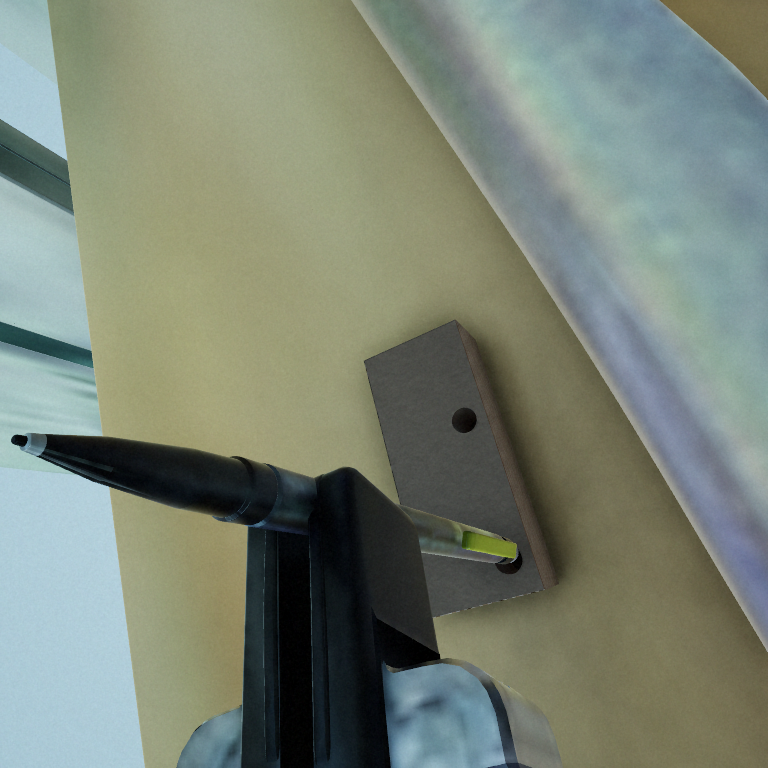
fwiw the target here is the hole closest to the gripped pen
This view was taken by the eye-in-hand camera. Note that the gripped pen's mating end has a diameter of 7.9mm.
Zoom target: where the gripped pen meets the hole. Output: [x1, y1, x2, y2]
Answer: [450, 490, 550, 590]
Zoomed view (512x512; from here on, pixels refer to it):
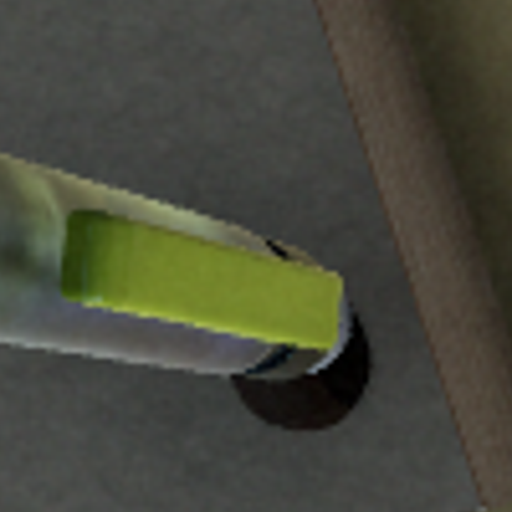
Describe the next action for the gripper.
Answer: Swing the gripped pen's rear end 5 deg down in the image, pivoting on its leading end. Shift the gripped pen 2.4 mm left and 2.4 mm down in the image. Then guide it straight in.
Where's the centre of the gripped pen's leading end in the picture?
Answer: (299, 317)
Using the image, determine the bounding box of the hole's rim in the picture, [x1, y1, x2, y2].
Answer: [224, 278, 370, 431]
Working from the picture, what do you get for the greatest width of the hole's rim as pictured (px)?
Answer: 158 px
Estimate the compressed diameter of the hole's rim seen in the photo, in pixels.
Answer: 141 px
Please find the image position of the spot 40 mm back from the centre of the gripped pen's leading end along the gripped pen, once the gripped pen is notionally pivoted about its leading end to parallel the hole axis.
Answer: (84, 337)
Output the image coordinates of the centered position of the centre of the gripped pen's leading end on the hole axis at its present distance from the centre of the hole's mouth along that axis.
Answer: (260, 359)
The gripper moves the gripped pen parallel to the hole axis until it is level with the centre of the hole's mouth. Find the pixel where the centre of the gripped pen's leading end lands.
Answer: (333, 314)
